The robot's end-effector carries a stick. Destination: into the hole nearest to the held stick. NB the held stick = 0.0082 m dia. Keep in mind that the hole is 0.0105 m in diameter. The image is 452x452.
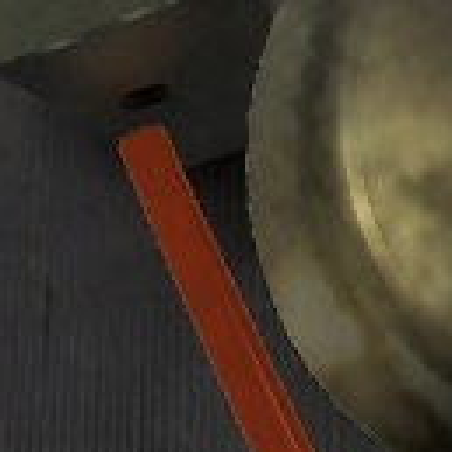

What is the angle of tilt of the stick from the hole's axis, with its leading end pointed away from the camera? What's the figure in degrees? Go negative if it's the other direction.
4
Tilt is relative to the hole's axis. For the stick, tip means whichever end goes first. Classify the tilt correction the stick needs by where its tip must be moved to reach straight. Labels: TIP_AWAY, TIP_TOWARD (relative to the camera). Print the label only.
TIP_TOWARD
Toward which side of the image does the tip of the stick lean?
Left
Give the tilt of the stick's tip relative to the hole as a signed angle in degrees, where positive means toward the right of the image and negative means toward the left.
-7°
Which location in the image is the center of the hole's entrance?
[144, 97]
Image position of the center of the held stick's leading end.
[140, 137]
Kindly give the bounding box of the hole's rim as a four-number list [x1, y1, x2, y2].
[114, 84, 175, 109]
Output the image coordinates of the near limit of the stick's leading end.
[137, 128]
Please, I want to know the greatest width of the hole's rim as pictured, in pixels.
63 px
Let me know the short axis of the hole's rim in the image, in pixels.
20 px
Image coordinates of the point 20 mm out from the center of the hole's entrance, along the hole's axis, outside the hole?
[177, 210]
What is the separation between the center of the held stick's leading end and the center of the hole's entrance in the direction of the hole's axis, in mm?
6.4 mm
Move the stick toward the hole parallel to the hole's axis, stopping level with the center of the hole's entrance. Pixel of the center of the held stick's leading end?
[130, 102]
